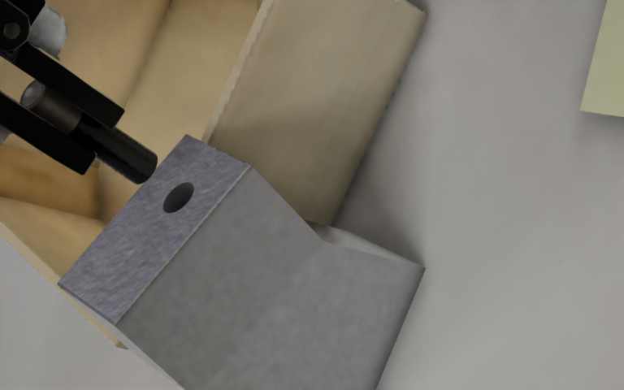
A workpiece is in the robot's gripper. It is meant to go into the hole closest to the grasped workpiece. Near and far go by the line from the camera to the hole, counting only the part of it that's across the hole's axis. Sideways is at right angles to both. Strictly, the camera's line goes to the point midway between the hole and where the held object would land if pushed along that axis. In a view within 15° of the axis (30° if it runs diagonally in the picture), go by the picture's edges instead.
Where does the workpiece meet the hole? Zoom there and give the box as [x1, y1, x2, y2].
[50, 60, 240, 250]
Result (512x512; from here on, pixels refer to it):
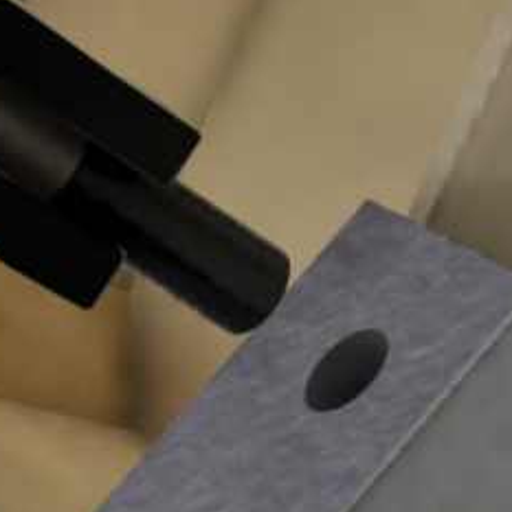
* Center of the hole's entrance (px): (346, 370)
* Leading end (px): (256, 291)
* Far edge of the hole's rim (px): (327, 351)
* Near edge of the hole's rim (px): (365, 389)
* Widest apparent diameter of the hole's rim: 105 px
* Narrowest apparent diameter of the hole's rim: 53 px
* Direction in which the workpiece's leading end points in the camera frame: [0.66, 0.46, 0.60]
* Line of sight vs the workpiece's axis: 58°
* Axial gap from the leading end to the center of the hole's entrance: 13 mm
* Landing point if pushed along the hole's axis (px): (330, 365)
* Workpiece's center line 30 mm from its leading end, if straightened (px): (74, 112)
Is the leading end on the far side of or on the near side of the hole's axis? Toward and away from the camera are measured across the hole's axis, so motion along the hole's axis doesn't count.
Far side
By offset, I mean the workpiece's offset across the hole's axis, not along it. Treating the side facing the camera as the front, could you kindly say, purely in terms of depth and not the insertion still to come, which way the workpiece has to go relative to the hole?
Toward the front
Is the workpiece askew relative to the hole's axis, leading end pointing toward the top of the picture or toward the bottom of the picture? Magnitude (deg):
Up, 10°
